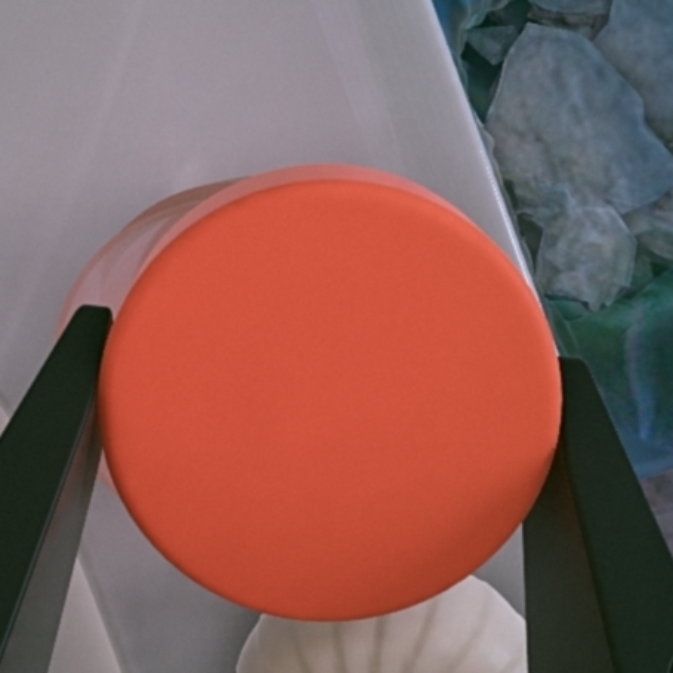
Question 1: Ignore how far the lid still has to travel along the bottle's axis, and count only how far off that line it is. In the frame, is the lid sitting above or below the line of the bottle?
Above
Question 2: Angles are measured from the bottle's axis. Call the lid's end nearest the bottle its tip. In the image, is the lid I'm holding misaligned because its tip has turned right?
No
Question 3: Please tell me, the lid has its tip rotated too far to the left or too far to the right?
Too far to the left.
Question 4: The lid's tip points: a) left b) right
a
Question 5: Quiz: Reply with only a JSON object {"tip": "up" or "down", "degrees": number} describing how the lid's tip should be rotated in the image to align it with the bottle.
{"tip": "down", "degrees": 4}
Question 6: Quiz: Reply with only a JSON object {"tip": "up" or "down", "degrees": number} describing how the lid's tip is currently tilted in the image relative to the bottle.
{"tip": "up", "degrees": 4}
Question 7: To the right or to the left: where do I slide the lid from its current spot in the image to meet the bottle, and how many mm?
To the left, 15 mm
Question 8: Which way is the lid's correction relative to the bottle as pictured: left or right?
Left
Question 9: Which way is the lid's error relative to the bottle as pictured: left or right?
Right
